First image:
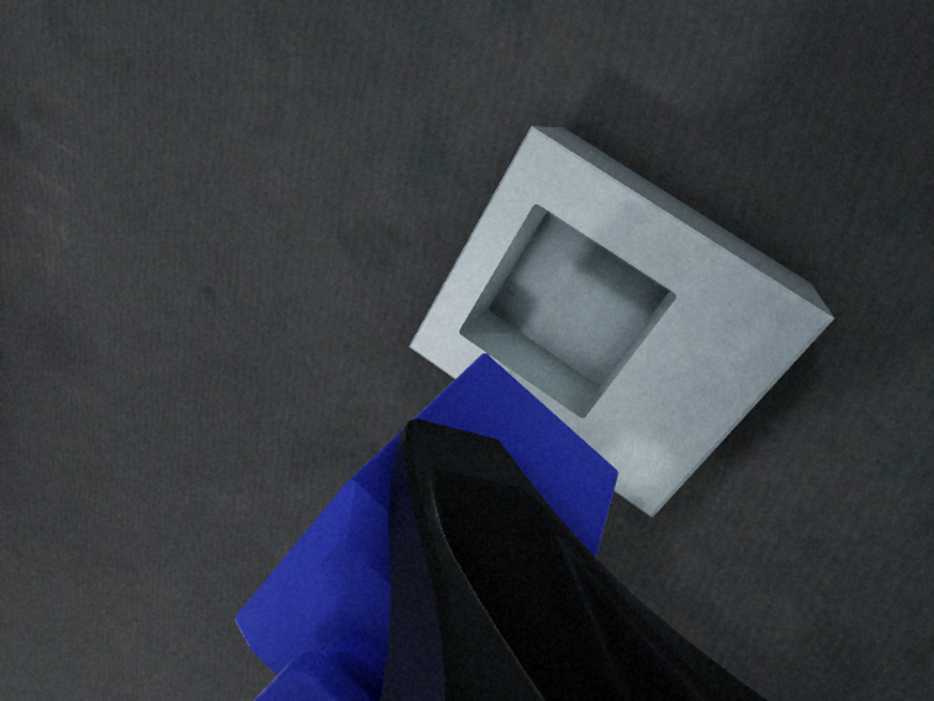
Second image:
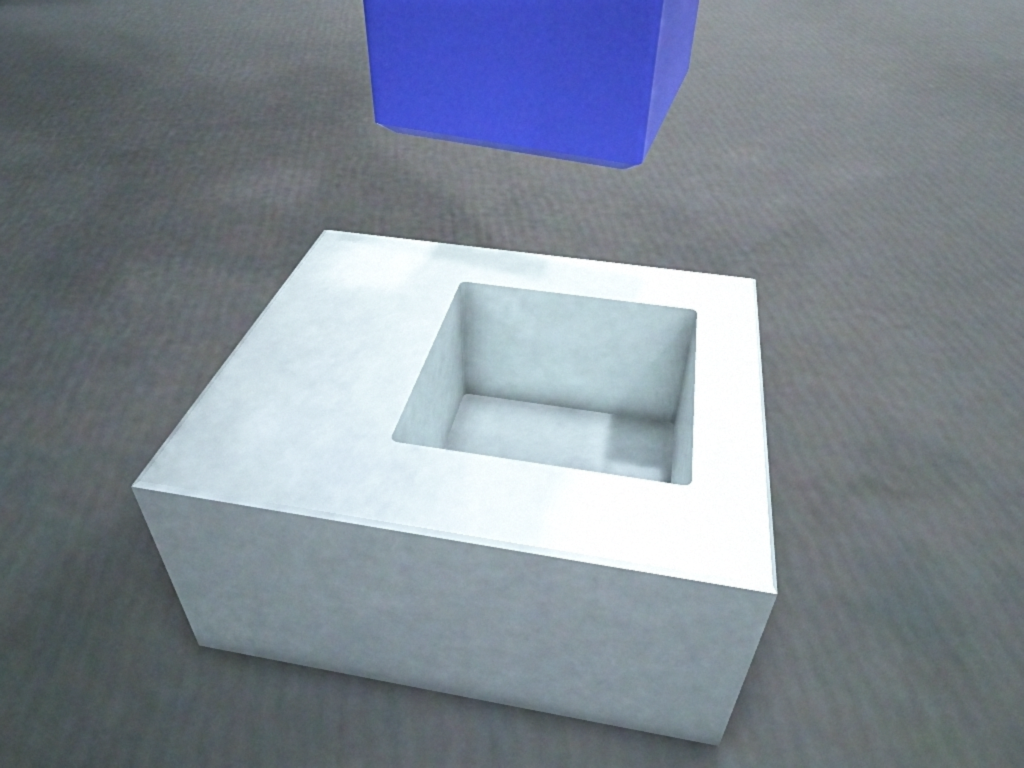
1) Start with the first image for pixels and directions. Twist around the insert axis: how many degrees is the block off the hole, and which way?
8°, clockwise
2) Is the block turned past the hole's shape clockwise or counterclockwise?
clockwise
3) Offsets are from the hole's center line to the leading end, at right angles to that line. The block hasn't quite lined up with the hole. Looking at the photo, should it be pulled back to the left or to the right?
It should be pulled back to the right.
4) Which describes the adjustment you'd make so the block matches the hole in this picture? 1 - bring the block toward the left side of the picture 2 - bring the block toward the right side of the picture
2
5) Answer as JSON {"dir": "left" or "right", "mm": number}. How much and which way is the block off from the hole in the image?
{"dir": "left", "mm": 8}
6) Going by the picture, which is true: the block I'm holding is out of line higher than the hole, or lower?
lower
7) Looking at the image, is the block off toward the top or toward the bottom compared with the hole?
It's off toward the bottom of the image.
